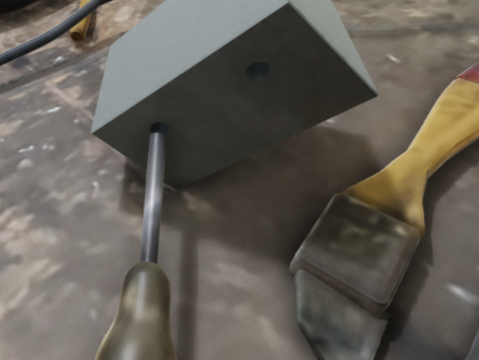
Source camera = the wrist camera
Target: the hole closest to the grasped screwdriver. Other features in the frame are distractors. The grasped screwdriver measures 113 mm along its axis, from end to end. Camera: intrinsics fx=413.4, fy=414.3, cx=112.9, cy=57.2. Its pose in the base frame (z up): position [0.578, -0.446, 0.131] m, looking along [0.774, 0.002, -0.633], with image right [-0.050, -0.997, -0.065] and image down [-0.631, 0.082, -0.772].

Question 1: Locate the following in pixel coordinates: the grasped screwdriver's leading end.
[157, 134]

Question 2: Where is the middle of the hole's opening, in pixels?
[160, 129]

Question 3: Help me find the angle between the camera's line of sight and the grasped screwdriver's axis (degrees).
55°

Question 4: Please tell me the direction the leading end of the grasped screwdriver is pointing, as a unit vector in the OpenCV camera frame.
[0.12, -0.70, 0.71]

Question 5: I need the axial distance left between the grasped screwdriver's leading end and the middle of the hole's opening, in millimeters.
2.7 mm

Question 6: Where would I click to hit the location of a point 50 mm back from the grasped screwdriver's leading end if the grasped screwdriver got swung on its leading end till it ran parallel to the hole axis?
[145, 322]

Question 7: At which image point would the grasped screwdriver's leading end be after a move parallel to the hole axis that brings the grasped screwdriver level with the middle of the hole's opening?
[158, 127]

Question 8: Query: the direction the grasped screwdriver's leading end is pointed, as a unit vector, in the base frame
[0.98, -0.18, 0.08]

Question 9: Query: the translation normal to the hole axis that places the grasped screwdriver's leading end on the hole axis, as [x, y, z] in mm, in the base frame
[-0.1, -0.7, -0.6]

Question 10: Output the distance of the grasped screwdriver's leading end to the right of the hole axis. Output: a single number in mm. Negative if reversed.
-0.7

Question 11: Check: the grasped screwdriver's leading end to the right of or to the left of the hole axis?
Left

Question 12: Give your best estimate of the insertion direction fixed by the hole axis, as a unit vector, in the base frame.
[0.98, -0.18, 0.00]

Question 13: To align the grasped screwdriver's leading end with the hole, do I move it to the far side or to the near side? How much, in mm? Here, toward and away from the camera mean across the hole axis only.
Far side, 0.6 mm

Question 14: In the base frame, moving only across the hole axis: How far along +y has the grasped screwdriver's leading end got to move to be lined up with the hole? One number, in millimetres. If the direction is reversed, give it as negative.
-0.7

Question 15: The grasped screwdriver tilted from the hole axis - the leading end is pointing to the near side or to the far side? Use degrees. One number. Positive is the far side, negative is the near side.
-5

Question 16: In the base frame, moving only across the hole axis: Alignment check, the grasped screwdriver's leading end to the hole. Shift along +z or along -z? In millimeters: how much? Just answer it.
-z, 0.6 mm

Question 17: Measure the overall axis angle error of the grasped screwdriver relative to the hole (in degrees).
5°
